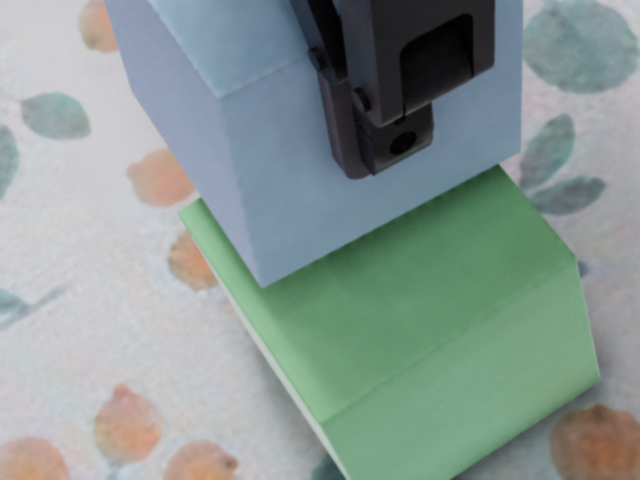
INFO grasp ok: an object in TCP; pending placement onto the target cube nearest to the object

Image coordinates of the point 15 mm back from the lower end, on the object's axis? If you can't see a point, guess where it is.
(315, 82)

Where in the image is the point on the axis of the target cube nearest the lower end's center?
(362, 216)

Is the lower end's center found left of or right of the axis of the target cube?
Left

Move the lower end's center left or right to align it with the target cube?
Right

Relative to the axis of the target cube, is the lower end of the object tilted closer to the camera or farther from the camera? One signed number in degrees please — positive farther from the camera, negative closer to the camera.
-2.1

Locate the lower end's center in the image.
(321, 121)

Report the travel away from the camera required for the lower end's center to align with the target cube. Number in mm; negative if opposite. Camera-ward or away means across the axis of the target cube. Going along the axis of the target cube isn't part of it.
-29.5

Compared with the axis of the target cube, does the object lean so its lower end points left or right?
Left

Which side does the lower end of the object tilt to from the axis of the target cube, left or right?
Left

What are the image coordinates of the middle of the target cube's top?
(368, 232)

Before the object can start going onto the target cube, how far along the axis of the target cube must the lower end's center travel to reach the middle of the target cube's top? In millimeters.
7.9 mm

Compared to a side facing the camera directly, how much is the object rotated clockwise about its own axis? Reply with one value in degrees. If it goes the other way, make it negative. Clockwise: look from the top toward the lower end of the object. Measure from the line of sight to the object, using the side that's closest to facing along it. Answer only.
-22.2

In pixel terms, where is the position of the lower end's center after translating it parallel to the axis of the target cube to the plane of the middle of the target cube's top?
(328, 138)
